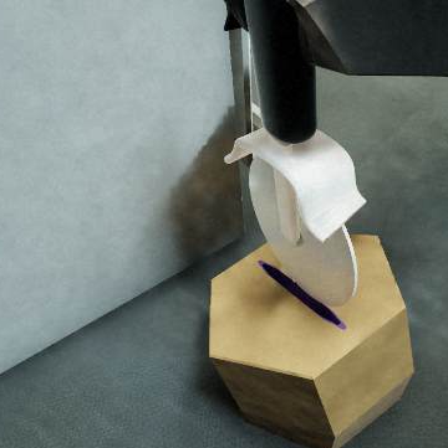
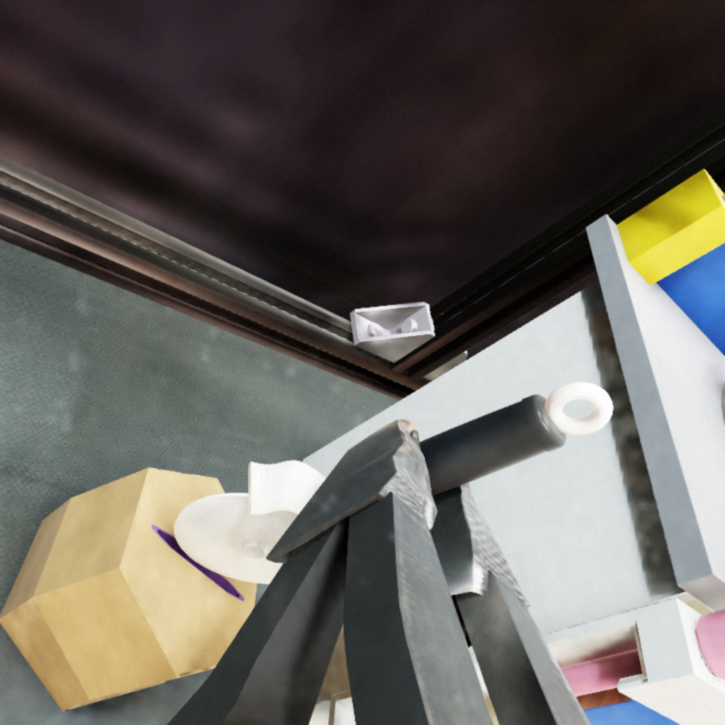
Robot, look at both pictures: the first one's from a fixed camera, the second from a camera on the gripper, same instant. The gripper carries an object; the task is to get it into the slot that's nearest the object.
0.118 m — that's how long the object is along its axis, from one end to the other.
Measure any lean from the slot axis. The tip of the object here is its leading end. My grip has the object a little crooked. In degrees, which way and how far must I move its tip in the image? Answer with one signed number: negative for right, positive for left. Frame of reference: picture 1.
-9°

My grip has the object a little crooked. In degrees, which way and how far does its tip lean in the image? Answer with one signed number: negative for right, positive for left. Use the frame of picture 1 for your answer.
9°

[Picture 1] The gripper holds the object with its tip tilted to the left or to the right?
The tip is tilted to the left.

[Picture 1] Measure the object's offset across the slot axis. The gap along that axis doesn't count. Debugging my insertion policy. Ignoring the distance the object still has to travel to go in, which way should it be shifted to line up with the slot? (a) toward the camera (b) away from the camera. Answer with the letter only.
b

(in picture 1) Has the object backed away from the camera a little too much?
No

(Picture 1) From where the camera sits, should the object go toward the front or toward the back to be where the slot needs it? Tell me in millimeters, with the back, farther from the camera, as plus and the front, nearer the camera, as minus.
+1.4 mm

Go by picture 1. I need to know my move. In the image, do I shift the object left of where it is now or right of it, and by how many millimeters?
Left of it, 1.8 mm

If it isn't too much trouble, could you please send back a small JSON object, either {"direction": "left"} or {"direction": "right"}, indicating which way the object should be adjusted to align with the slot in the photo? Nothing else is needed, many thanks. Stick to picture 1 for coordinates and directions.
{"direction": "left"}

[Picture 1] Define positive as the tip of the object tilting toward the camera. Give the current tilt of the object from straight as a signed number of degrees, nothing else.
-7

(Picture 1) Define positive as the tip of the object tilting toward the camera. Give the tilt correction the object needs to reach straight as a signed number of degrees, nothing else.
7
